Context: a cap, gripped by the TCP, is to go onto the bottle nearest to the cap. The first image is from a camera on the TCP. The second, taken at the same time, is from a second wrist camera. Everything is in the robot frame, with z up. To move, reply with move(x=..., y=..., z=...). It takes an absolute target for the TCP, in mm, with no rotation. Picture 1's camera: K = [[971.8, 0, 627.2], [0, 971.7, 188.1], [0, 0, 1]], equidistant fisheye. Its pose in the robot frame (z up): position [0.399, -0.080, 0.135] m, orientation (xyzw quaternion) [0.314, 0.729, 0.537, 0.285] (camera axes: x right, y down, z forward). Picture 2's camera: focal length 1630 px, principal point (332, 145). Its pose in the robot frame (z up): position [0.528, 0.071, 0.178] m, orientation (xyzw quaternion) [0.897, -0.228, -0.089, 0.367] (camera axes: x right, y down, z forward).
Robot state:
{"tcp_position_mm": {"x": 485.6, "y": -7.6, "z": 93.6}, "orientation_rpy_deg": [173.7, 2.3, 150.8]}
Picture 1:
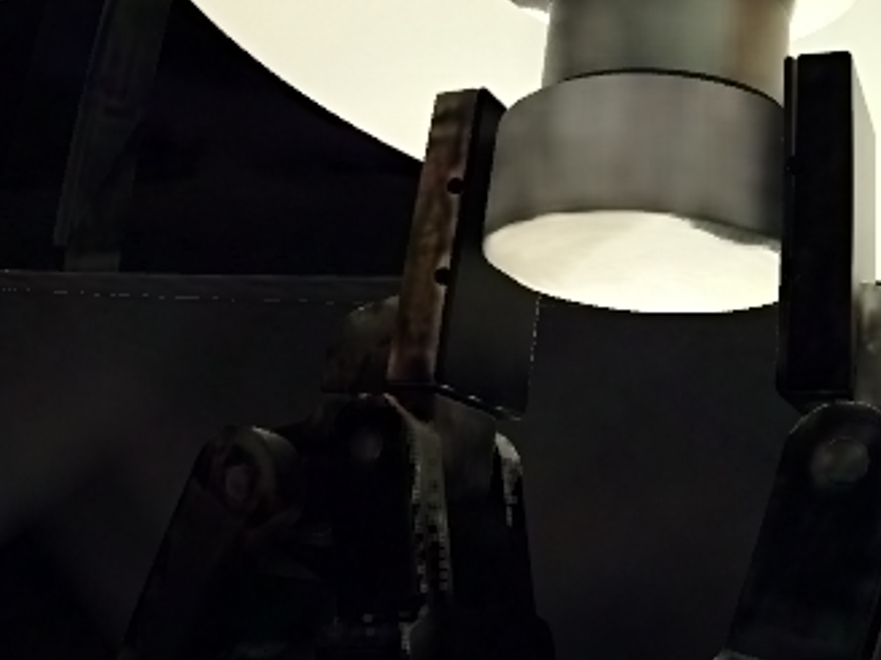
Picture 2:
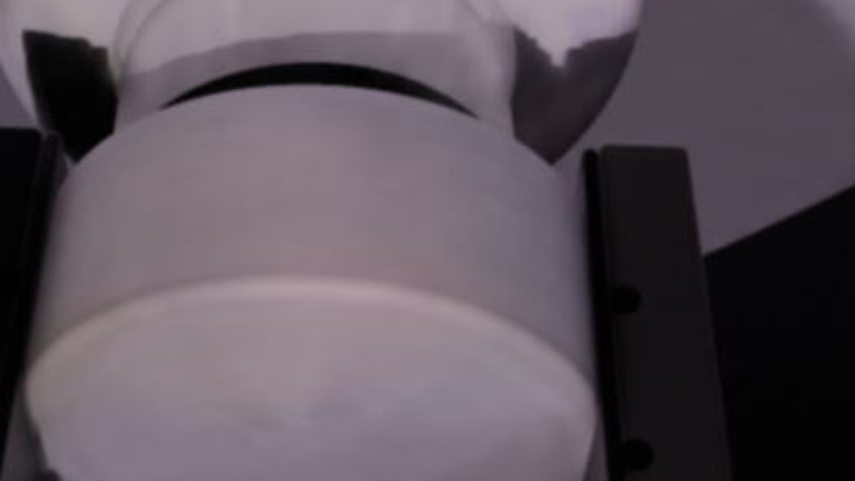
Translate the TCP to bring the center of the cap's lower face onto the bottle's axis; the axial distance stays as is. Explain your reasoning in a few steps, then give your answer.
Now at {"x": 485.6, "y": -7.6, "z": 93.6}
Move by {"x": -0.3, "y": 0.3, "z": 0.0}
x: 485.6 - 0.3 = 485.3
y: -7.6 + 0.3 = -7.3
z: 93.6 + 0.0 = 93.6
Answer: move(x=485.3, y=-7.3, z=93.6)
